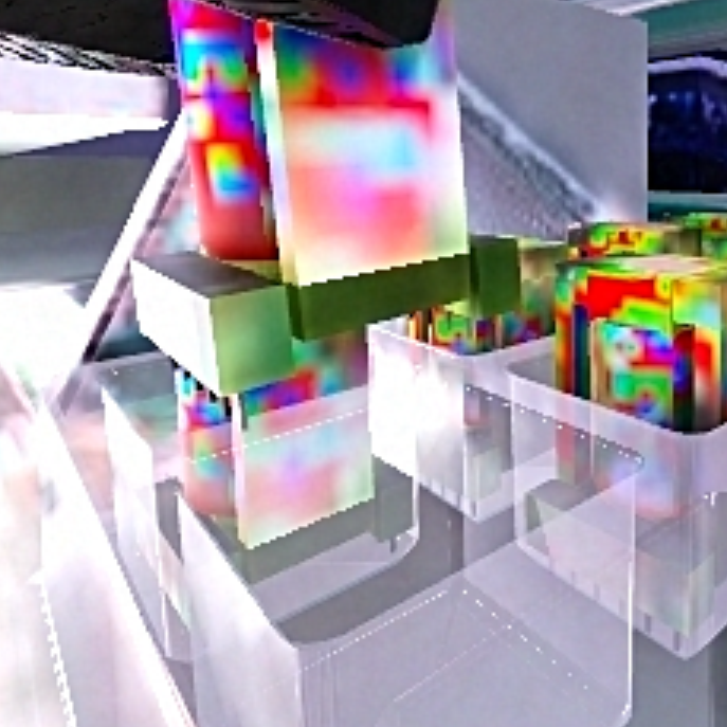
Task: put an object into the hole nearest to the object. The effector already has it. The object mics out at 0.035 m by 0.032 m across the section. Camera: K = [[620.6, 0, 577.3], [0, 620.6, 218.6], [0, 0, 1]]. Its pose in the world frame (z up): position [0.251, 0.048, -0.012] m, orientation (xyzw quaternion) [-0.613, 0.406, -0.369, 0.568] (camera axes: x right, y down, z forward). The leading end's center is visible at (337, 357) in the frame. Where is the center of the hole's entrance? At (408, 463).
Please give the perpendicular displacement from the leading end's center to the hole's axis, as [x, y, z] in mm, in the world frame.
[-3.1, -13.2, 0.0]

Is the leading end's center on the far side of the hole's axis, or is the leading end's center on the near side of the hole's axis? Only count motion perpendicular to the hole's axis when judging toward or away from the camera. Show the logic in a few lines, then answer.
Leading end at (337, 357), hole at (408, 463)
Gap along the axis ≈ 10.2 mm
Pushed straight in, it lands at (341, 434)
Its miss has a component of 38.8 px to the far side
Scale that way ≈ 3.46 px/mm
Offset = 38.8 / 3.46 = 11.2 mm
Answer: Far side

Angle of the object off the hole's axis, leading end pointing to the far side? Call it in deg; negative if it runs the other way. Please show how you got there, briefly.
If it were straight, the object would be seen about 74° from end-on
It's seen about 72° from end-on
Its top leans 74 - 72 = 2° to the near side, so its leading end points to the far side
Answer: +2

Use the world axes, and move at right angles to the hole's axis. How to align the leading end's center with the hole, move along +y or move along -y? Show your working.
Move right ≈ 7.6 mm, along [0.68, -0.74, 0.00]
Move to the far side ≈ -11.2 mm, along [0.74, 0.68, 0.00]
y: 7.6 × -0.74 + -11.2 × 0.68 = -13.2 mm
Answer: -y

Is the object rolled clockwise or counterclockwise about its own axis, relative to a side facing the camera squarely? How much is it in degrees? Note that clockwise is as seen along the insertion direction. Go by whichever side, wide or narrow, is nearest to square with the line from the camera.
Counterclockwise, 23 degrees

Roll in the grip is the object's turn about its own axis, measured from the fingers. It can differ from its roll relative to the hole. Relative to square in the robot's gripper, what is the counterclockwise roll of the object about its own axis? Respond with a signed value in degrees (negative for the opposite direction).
-1

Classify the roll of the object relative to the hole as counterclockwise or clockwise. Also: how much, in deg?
0 degrees

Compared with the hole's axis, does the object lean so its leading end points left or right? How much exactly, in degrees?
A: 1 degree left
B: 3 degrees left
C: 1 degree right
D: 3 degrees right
D

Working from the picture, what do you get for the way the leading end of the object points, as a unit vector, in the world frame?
[0.06, -0.01, -1.00]

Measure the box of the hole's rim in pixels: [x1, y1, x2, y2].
[161, 379, 655, 657]

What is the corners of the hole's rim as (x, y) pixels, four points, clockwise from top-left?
(161, 466), (455, 379), (655, 460), (299, 657)

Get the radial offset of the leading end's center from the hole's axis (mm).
13.6 mm
